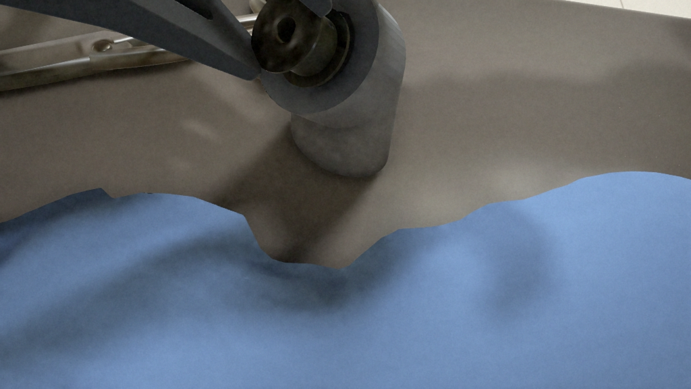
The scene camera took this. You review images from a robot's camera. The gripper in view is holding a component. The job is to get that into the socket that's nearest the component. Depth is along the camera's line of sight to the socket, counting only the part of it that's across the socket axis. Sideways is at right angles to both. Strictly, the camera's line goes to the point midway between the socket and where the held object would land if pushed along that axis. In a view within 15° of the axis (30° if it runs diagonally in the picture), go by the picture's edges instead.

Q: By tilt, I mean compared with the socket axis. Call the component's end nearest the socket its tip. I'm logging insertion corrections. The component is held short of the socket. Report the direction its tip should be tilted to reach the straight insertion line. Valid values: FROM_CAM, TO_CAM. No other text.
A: FROM_CAM

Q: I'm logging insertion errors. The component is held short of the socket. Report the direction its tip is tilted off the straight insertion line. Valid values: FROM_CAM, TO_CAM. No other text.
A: TO_CAM

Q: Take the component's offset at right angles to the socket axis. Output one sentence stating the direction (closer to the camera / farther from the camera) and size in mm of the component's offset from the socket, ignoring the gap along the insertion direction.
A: The component is 2.4 mm closer to the camera.

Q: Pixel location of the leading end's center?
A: (314, 48)

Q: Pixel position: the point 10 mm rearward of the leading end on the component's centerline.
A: (288, 31)

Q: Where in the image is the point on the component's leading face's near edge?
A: (341, 65)

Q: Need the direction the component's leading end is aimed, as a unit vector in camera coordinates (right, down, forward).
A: [0.54, 0.16, 0.82]

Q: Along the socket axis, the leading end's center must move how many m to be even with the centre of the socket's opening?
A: 0.0025 m

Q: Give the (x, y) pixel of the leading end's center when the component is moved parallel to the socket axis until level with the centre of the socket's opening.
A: (319, 51)
